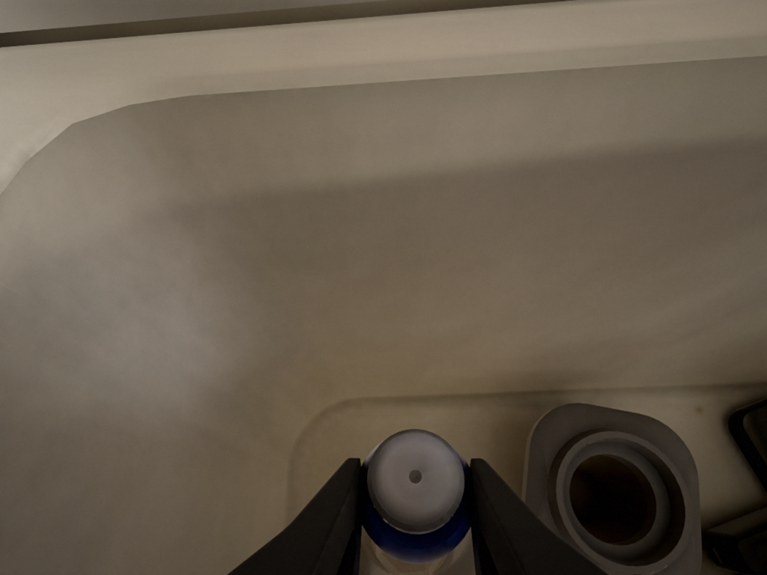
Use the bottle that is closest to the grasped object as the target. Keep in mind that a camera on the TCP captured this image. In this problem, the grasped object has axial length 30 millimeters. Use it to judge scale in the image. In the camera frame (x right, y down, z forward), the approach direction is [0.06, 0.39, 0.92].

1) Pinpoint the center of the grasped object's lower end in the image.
[415, 500]

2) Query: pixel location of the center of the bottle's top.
[410, 536]

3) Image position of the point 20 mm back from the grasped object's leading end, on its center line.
[415, 486]

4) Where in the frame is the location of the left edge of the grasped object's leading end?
[361, 500]

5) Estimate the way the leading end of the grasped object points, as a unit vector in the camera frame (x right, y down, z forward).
[0.06, 0.53, 0.84]

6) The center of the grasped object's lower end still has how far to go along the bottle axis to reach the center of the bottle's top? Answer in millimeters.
Hard to tell when looking along the axis: roughly 14 to 30 mm. A side view would help.

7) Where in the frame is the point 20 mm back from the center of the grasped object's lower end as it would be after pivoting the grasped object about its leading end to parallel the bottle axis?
[415, 504]

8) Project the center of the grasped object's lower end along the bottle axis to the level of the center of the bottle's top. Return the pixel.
[415, 498]

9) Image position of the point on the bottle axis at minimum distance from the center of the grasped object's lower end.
[409, 546]

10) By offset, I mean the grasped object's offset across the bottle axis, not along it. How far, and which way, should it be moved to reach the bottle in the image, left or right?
1.7 mm left

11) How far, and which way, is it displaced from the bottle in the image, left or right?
1.7 mm right

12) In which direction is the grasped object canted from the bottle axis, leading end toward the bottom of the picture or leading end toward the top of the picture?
down

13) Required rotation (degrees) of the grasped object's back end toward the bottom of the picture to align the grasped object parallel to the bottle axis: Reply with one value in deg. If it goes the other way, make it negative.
10

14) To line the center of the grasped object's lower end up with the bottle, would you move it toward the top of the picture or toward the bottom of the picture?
down

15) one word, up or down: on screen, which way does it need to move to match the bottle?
down
